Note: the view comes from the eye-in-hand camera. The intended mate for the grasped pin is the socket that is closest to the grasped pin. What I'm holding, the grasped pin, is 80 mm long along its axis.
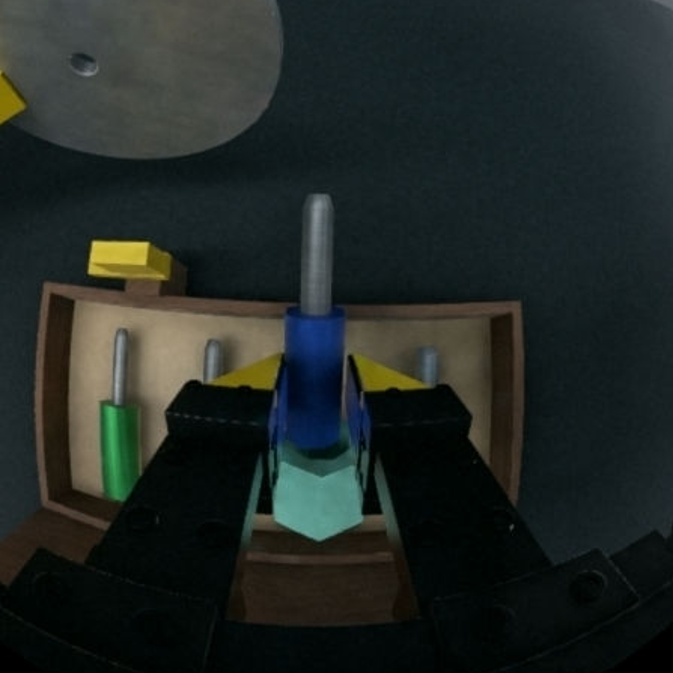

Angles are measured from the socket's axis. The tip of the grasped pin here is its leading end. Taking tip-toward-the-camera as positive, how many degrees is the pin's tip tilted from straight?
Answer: 3 degrees

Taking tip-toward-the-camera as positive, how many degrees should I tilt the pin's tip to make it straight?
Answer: -3 degrees

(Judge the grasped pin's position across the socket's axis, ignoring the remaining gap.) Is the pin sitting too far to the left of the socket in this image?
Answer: Yes

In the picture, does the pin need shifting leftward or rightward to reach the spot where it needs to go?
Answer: It needs shifting rightward.
